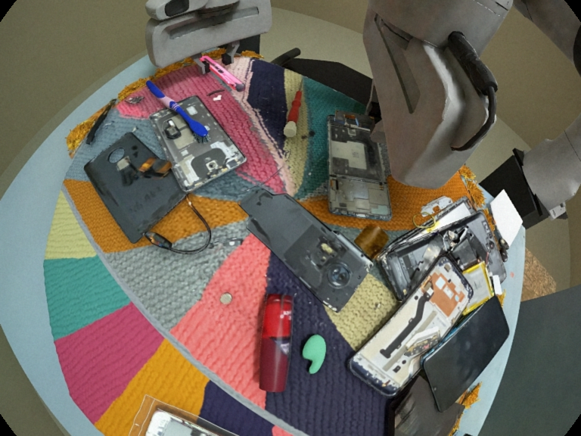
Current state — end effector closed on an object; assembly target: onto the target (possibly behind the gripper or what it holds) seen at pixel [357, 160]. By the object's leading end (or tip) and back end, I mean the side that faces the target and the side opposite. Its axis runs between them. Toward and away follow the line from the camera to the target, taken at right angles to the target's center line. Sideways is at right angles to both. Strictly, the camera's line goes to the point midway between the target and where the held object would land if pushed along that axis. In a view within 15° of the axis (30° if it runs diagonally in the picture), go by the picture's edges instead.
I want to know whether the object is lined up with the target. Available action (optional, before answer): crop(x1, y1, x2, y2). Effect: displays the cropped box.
crop(190, 30, 410, 250)
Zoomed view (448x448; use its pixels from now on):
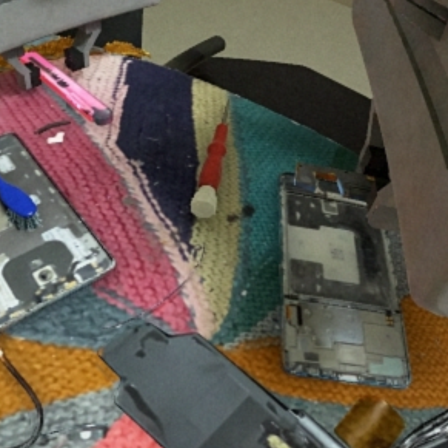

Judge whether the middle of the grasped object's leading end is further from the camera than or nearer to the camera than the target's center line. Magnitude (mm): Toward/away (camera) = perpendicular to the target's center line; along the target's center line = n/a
nearer, 6.3 mm

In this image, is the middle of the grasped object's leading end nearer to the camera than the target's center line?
yes

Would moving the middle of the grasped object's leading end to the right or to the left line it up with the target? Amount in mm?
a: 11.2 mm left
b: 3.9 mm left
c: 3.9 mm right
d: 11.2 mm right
d

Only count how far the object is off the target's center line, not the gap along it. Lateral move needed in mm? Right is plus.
11.2 mm

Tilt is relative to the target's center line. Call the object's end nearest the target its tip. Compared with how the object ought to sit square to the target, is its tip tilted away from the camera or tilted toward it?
Away from the camera

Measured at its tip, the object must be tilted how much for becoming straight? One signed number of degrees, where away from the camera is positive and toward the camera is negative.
-3°
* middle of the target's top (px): [341, 265]
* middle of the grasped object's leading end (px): [358, 188]
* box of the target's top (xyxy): [278, 169, 413, 389]
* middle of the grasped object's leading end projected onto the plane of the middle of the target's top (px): [321, 262]
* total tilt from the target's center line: 3 degrees
